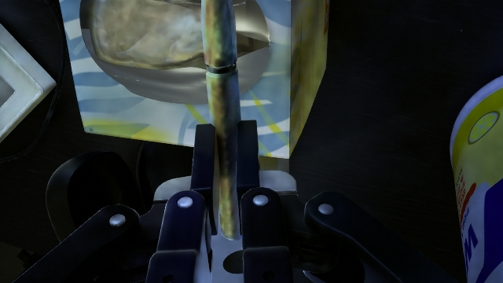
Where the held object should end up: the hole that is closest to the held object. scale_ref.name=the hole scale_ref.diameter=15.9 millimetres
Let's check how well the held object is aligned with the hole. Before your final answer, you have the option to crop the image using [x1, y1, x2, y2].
[160, 93, 350, 283]
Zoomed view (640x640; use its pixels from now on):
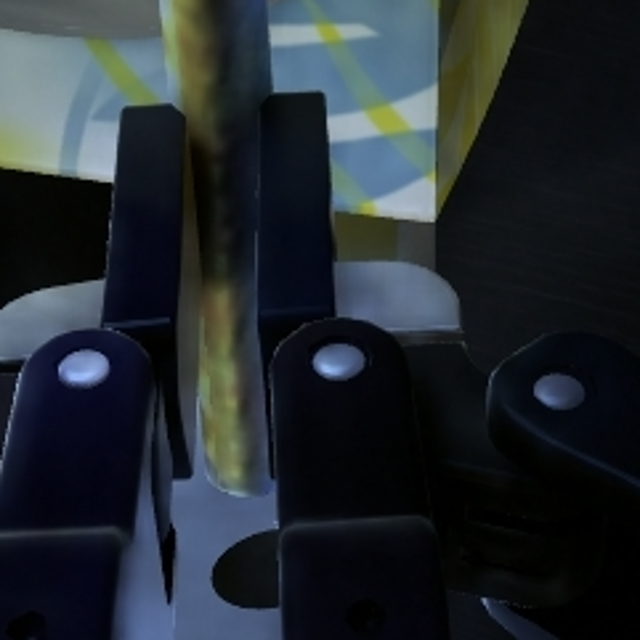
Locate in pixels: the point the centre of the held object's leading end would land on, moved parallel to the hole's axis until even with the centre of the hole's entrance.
[275, 580]
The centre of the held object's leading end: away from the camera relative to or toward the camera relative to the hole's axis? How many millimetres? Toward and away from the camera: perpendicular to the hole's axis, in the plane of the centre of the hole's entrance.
toward, 3 mm
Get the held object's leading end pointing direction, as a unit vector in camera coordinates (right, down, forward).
[0.04, 0.86, 0.52]
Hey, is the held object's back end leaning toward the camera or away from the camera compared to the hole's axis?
toward
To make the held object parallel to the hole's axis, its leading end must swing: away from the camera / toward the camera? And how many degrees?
toward, 7 deg
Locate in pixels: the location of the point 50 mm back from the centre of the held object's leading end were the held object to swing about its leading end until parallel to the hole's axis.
[168, 103]
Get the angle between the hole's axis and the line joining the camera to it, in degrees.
53 deg
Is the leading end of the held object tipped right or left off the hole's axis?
left
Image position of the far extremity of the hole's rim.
[264, 531]
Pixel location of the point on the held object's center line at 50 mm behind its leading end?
[223, 118]
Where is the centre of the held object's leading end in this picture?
[251, 472]
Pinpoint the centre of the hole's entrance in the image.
[272, 567]
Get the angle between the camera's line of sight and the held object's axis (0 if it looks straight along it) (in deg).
49 deg
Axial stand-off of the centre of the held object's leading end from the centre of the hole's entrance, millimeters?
17 mm
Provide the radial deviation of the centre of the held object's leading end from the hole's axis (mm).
3 mm
